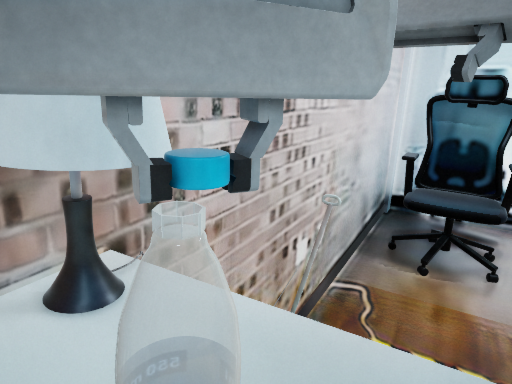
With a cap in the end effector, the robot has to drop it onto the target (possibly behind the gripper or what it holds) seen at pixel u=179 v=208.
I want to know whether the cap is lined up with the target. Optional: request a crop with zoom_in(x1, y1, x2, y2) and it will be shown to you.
zoom_in(100, 110, 260, 270)
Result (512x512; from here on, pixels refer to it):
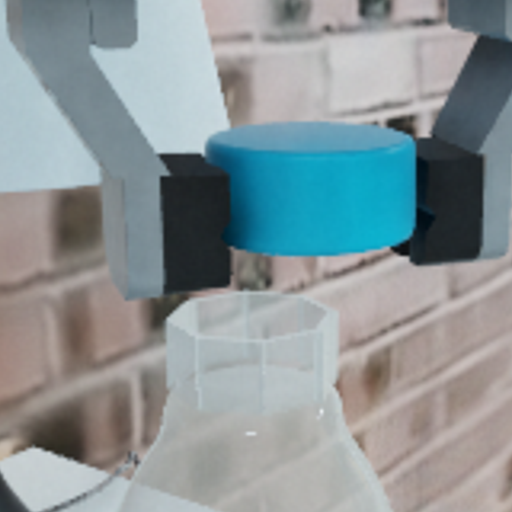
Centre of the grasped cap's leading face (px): (312, 233)
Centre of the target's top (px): (253, 314)
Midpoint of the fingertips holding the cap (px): (314, 276)
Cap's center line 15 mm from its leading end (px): (311, 135)
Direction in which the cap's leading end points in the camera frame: [-0.03, 0.97, 0.26]
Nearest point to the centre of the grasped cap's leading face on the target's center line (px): (252, 237)
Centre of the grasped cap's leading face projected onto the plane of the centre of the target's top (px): (312, 309)
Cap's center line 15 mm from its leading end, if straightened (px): (313, 135)

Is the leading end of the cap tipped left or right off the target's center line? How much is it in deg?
Right, 1°

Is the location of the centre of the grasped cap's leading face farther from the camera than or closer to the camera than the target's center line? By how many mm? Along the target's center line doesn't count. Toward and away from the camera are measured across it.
Farther, 2.4 mm

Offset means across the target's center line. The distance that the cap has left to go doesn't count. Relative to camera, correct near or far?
Near
